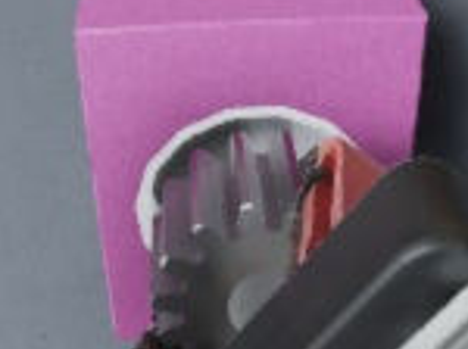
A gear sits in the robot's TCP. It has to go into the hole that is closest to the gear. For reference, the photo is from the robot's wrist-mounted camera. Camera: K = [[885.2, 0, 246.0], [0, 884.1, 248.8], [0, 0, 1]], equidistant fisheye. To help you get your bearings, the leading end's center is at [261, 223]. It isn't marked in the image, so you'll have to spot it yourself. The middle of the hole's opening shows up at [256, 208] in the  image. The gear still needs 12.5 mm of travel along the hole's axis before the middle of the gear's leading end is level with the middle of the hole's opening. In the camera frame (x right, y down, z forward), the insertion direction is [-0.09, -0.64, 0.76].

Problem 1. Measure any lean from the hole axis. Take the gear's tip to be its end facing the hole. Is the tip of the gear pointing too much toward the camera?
No

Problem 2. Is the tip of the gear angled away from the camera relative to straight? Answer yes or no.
yes

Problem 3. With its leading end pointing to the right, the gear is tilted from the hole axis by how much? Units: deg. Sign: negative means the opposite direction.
1

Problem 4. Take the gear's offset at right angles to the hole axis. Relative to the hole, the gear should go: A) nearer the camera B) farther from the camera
B

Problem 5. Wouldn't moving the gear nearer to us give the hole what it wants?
No
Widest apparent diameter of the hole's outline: 217 px
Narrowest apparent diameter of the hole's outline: 171 px
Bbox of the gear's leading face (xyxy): [152, 128, 367, 307]
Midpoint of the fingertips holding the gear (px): [272, 247]
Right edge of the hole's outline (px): [364, 191]
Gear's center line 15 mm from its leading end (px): [268, 270]
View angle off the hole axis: 38°
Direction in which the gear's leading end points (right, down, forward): [-0.07, -0.58, 0.81]
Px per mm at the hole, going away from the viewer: 3.8
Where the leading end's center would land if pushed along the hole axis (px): [255, 185]
